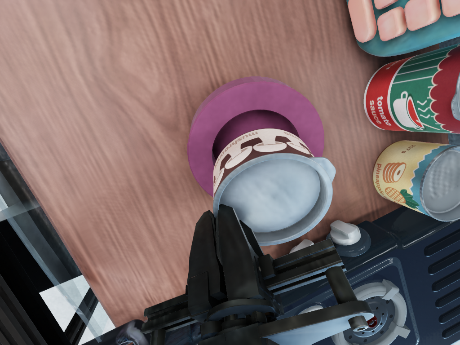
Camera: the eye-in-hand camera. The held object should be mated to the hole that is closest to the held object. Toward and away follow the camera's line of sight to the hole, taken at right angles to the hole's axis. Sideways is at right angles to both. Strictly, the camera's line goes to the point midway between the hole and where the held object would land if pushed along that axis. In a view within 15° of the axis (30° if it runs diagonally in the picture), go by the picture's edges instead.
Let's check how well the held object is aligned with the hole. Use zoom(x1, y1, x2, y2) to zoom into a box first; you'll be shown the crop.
zoom(120, 60, 310, 250)
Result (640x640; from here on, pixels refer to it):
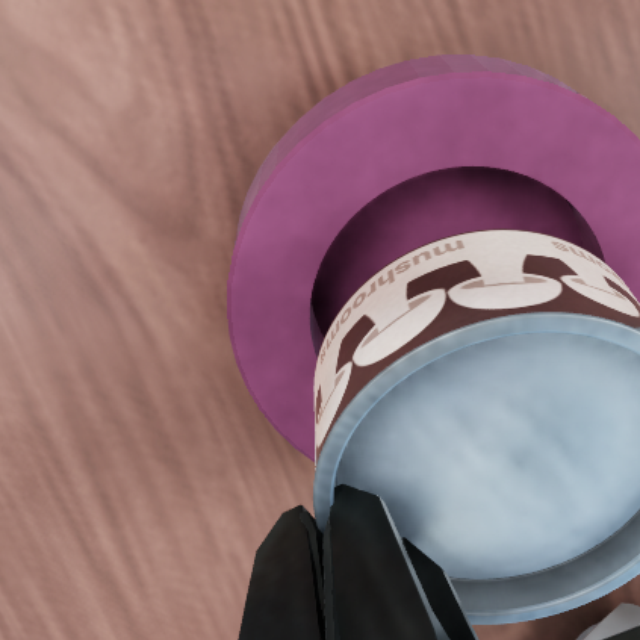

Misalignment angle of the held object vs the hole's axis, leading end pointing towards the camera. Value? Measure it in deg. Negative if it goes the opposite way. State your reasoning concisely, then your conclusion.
If it were straight, the held object would be seen about 32° from end-on
It's seen about 36° from end-on
Its tail end leans 36 - 32 = 4° farther from the camera, so its leading end points closer to the camera
Answer: 4

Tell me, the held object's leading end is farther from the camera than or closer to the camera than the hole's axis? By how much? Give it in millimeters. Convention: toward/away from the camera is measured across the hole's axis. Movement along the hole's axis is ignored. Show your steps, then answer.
Leading end at x=480, y=382, hole at x=460, y=316
Gap along the axis ≈ 27.0 mm
Pushed straight in, it lands at x=458, y=322
Its miss has a component of 5.3 px farther from the camera
Scale that way ≈ 3.92 px/mm
Offset = 5.3 / 3.92 = 1.4 mm
Answer: Farther, 1.4 mm
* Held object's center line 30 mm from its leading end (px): x=515, y=483
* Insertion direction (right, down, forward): [-0.06, -0.50, 0.87]
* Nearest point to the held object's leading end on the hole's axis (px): x=482, y=375
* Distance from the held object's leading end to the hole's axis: 1.6 mm
